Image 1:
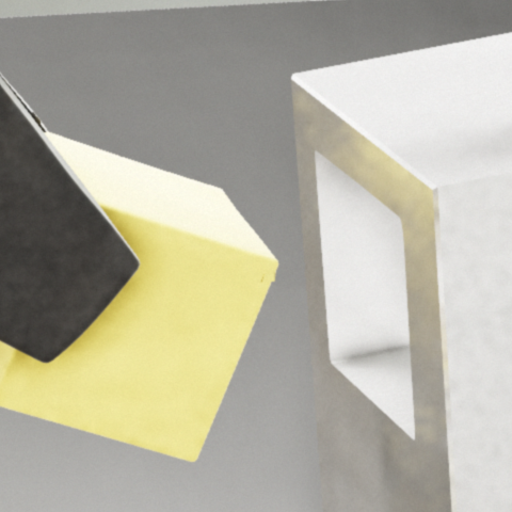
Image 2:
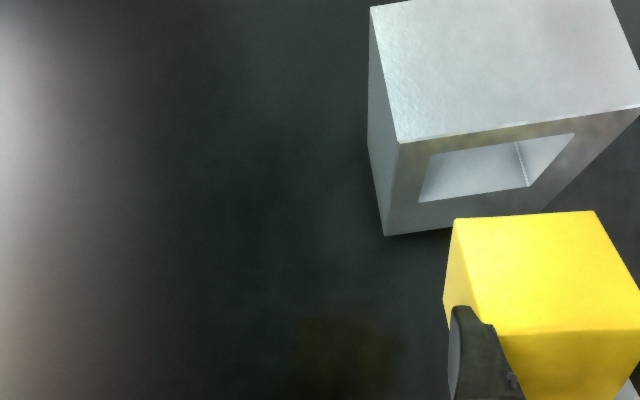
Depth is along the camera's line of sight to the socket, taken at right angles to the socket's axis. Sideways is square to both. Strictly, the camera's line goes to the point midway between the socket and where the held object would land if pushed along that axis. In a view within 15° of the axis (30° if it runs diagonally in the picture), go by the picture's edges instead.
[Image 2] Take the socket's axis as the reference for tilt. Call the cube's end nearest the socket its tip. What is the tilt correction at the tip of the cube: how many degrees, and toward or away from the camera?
27° toward the camera
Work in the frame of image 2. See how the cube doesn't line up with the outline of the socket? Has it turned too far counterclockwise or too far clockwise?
clockwise
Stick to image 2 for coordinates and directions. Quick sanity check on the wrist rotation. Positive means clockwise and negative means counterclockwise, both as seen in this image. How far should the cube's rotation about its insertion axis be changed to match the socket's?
-2°
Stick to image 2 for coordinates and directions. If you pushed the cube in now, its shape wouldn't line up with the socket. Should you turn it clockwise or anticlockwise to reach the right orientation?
Turn it anticlockwise.
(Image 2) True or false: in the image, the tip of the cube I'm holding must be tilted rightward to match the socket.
True
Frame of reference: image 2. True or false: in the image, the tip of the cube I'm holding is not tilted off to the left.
False
